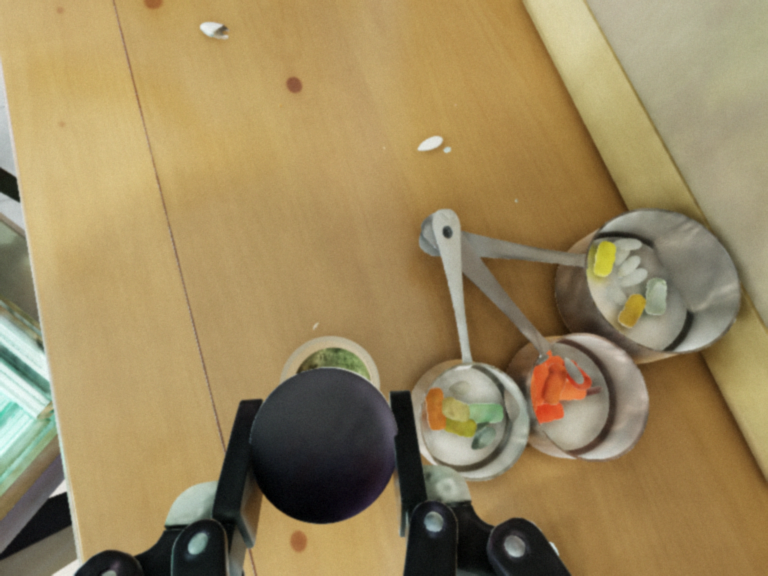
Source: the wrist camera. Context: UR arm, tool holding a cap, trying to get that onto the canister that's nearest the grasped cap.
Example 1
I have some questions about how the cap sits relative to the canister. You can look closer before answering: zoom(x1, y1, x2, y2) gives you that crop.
zoom(150, 240, 470, 560)
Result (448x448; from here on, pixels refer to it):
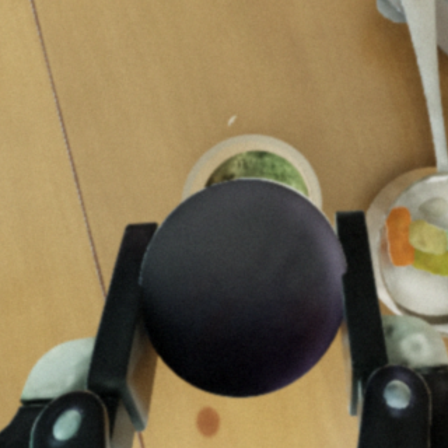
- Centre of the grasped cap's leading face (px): (249, 275)
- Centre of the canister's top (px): (250, 202)
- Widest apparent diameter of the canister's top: 144 px
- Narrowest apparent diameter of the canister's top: 135 px
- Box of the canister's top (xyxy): [182, 135, 318, 274]
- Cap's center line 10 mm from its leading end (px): (245, 283)
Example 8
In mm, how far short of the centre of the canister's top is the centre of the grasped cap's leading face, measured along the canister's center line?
Can't tell exactly from nearly end-on: about 15 to 33 mm. A look from the side would settle it.
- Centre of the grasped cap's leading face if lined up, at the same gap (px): (245, 200)
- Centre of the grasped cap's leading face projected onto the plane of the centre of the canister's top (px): (253, 265)
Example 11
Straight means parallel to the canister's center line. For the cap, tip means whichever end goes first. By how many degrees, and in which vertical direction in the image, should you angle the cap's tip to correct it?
4° down
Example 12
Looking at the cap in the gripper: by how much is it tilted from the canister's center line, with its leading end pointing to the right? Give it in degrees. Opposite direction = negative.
+2
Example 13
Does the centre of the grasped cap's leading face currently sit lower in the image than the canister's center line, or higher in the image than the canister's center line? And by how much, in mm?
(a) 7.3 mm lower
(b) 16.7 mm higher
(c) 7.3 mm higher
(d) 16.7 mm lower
d
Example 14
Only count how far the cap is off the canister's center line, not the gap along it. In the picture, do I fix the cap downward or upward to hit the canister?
Fix it upward in the picture.
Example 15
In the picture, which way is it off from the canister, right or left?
right
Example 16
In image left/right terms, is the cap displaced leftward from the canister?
No
